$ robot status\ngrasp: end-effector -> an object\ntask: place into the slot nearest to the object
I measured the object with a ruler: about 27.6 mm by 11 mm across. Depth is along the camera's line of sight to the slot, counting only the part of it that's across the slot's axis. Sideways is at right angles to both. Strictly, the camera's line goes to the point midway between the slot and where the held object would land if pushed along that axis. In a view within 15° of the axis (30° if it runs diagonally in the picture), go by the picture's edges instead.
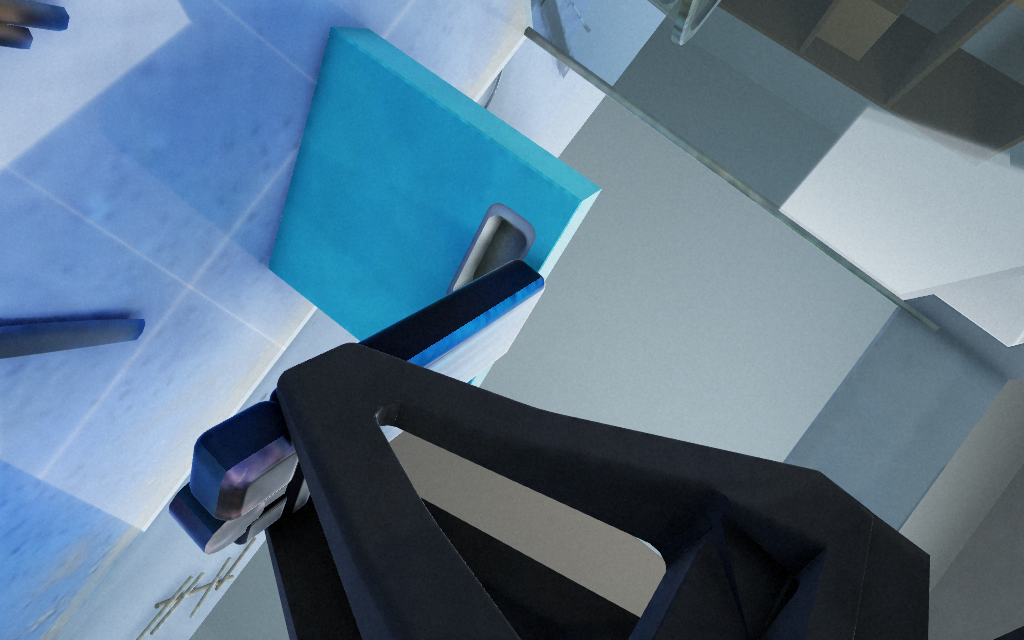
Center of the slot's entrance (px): (488, 267)
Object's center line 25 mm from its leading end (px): (454, 344)
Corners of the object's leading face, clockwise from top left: (519, 253), (551, 279), (507, 353), (479, 329)
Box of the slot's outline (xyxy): [450, 210, 531, 319]
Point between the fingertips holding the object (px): (299, 418)
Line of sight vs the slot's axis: 33°
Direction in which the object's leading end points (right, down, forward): [0.52, -0.36, 0.77]
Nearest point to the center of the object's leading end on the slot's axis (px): (481, 272)
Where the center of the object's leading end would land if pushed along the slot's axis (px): (519, 300)
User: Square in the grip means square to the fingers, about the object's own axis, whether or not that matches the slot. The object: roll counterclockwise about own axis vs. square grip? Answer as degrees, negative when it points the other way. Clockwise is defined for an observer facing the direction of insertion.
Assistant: -3
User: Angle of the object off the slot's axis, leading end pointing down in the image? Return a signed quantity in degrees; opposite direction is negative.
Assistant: 4
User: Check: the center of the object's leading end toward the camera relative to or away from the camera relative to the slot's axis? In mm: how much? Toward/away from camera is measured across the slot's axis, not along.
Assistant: Toward, 1.8 mm
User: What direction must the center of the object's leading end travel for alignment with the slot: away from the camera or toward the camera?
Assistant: Away
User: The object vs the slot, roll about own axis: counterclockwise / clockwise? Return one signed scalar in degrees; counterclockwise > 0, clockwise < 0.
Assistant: 0
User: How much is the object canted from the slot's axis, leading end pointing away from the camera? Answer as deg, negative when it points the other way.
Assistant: -5
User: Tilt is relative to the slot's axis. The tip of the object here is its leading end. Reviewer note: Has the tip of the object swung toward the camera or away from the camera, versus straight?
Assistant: The tip has swung 5° toward the camera.
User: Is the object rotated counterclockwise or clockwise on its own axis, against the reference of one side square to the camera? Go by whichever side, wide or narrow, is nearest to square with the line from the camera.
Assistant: Counterclockwise
